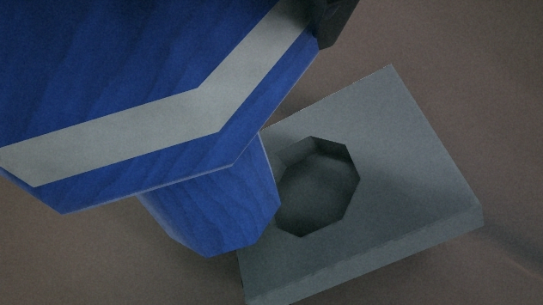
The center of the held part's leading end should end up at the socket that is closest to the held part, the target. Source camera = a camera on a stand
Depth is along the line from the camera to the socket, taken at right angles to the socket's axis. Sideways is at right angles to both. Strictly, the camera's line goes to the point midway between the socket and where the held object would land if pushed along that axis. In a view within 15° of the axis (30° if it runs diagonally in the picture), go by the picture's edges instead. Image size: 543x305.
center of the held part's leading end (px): (222, 201)
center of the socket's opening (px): (305, 183)
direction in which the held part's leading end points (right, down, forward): [0.19, 0.62, 0.76]
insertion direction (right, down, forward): [0.43, 0.48, 0.77]
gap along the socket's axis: 18.4 mm
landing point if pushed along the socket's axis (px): (251, 222)
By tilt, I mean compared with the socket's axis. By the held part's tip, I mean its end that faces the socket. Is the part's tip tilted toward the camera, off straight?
No.
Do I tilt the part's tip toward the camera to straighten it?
Yes.
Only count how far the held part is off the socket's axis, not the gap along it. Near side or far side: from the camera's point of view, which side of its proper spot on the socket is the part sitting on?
Far side
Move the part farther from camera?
No
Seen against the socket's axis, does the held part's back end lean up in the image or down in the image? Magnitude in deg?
up, 15°
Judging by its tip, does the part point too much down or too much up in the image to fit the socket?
down
